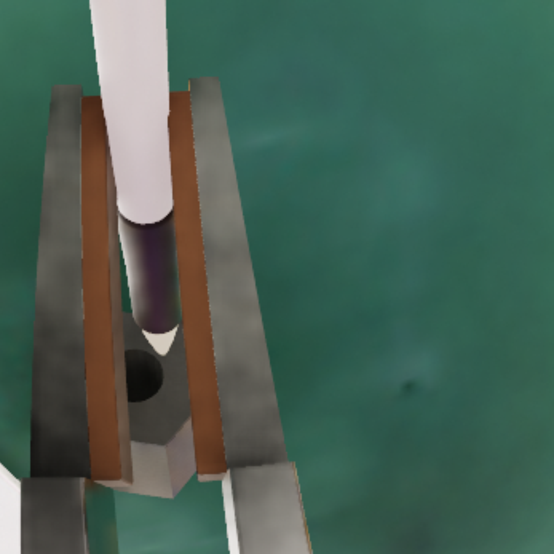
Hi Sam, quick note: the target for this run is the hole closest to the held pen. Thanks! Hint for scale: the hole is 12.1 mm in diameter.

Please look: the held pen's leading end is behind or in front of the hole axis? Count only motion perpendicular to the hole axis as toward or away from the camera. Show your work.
Leading end at (163, 354), hole at (134, 375)
Gap along the axis ≈ 1.9 mm
Pushed straight in, it lands at (163, 358)
Its miss has a component of 13.2 px away from the viewer
Scale that way ≈ 4.35 px/mm
Offset = 13.2 / 4.35 = 3.0 mm
Answer: behind

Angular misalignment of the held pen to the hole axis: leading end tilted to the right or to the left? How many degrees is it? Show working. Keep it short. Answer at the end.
Leading end at (163, 354)
50 mm back along its center line: (148, 229)
If it were straight, that would be at (151, 227)
The difference has a component of 3.4 px to the left
At about 6.57 px/mm, that's 3.4 / 6.57 = 0.5 mm
Its tail end leans asin(0.5 / 50) = 1° that way, so its leading end points to the right
Answer: right, 1°

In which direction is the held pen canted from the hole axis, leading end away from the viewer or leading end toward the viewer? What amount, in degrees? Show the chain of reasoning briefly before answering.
Leading end at (163, 354)
50 mm back along its center line: (148, 229)
If it were straight, that would be at (151, 227)
The difference has a component of 1.6 px toward the viewer
At about 5.52 px/mm, that's 1.6 / 5.52 = 0.3 mm
Its tail end leans asin(0.3 / 50) = 0° that way
Answer: 0°

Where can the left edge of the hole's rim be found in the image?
(105, 378)

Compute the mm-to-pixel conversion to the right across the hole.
4.8

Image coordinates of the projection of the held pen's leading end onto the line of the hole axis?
(133, 372)
